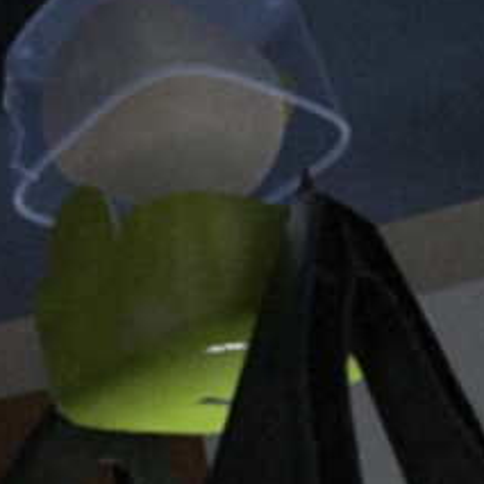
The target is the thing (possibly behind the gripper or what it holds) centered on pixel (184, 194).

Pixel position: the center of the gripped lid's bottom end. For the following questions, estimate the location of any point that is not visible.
[189, 219]
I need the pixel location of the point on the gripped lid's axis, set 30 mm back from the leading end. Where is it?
[224, 397]
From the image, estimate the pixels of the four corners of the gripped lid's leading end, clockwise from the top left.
[55, 204], [88, 175], [302, 233], [268, 254]
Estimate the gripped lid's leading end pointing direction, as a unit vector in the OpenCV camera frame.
[-0.16, -0.88, 0.44]
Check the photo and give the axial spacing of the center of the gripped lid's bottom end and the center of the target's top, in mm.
2.8 mm
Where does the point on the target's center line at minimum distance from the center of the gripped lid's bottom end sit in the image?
[187, 209]
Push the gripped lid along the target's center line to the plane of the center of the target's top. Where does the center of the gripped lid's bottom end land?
[186, 204]
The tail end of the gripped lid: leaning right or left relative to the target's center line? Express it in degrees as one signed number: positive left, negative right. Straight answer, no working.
2
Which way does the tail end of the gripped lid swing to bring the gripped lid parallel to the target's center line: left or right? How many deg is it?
right, 2°
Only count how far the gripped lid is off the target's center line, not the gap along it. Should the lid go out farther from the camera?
No
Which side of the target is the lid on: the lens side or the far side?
the far side
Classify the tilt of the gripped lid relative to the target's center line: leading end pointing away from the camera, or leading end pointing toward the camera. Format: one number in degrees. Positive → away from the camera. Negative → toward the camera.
2
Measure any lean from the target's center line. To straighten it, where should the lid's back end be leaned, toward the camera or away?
It should be leaned away from the camera.
